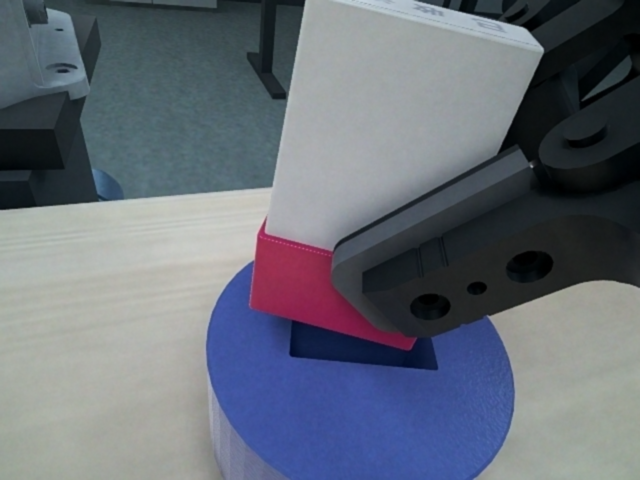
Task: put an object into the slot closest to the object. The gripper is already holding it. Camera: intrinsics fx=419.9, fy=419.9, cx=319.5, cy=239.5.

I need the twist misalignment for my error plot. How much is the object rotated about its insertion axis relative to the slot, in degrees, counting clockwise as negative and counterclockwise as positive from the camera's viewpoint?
-10°
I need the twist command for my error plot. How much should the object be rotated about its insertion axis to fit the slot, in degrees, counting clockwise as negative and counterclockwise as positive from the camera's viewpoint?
10°
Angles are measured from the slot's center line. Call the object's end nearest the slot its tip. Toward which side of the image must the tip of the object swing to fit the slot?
Right
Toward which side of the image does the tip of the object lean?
Left
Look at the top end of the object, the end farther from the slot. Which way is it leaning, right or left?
Right
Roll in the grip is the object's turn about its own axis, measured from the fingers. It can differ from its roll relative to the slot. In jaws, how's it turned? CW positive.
+6°
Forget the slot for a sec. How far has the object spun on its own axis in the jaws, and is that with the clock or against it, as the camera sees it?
6 degrees with the clock
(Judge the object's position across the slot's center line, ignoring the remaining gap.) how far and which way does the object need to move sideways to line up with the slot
9.2 mm right
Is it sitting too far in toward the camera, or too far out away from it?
Too far in toward the camera
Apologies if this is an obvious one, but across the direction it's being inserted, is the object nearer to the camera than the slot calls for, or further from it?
nearer
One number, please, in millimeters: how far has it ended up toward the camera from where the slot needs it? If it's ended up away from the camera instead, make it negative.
+5.1 mm
